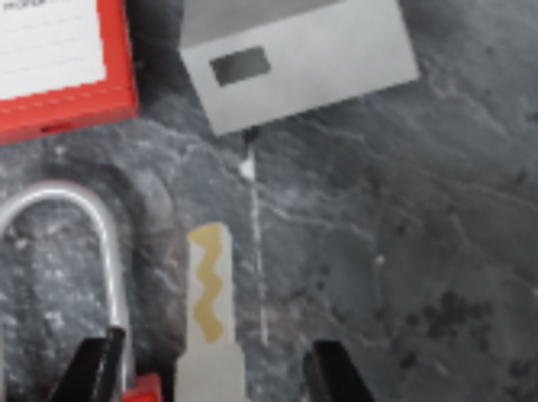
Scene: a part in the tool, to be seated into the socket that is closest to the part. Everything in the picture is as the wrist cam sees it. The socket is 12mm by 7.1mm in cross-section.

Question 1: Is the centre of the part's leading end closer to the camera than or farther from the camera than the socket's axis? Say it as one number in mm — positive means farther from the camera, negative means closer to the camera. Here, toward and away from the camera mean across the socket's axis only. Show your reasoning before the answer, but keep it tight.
Leading end at (208, 228), socket at (240, 66)
Gap along the axis ≈ 30.9 mm
Pushed straight in, it lands at (213, 116)
Its miss has a component of 50.5 px farther from the camera
Scale that way ≈ 3.93 px/mm
Offset = 50.5 / 3.93 = 12.8 mm
Final answer: +12.8
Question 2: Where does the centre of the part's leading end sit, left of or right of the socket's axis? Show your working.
Leading end at (208, 228), socket at (240, 66)
Gap along the axis ≈ 30.9 mm
Pushed straight in, it lands at (213, 116)
Its miss has a component of 27.2 px left
Scale that way ≈ 4.61 px/mm
Offset = 27.2 / 4.61 = 5.9 mm
Final answer: Left
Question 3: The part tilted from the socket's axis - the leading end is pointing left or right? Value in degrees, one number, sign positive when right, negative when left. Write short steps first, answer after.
Leading end at (208, 228)
20 mm back along its center line: (208, 337)
If it were straight, that would be at (204, 336)
The difference has a component of 3.7 px right
At about 6.76 px/mm, that's 3.7 / 6.76 = 0.5 mm
Its tail end leans asin(0.5 / 20) = 1° that way, so its leading end points left
Final answer: -1
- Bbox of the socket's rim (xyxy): [208, 44, 272, 87]
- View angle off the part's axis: 46 deg
